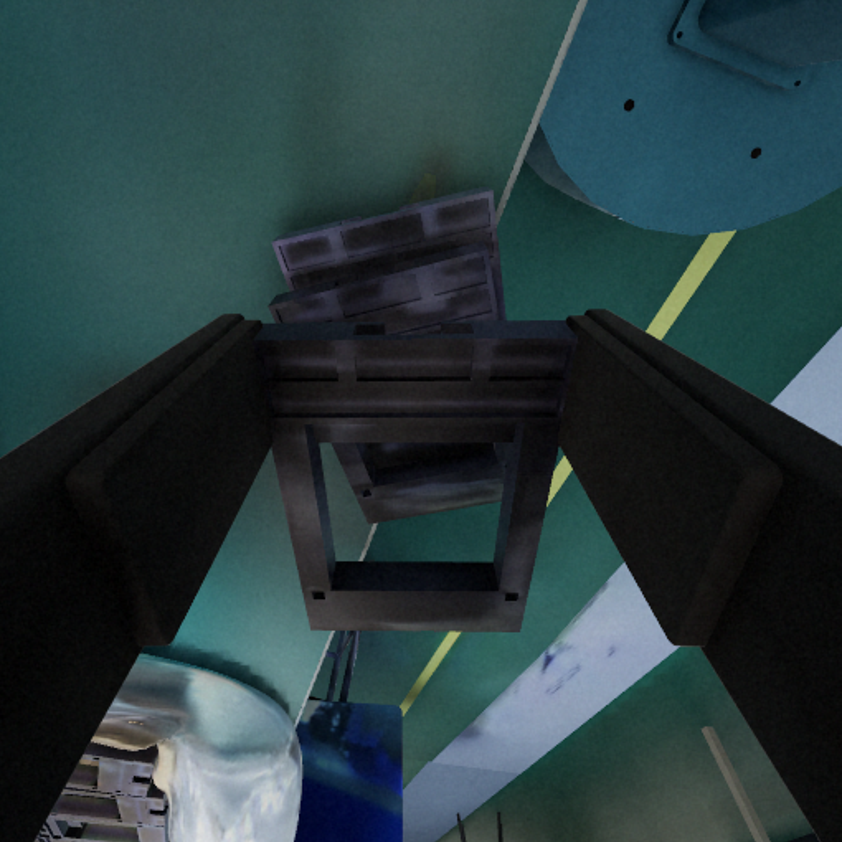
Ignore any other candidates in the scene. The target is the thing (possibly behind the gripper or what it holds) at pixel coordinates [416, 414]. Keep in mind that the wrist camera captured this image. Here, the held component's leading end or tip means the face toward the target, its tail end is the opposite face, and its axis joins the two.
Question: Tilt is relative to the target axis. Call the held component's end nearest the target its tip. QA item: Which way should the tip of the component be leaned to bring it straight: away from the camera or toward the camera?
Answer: The tip should be leaned 2.1° toward the camera.
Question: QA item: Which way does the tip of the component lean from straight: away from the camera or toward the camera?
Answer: The tip leans 2.1° away from the camera.
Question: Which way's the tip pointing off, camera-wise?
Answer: Away from the camera.
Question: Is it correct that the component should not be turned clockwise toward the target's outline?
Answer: Yes
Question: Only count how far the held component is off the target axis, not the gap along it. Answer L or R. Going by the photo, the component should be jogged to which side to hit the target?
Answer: R
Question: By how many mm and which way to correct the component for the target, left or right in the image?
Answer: 1 mm right
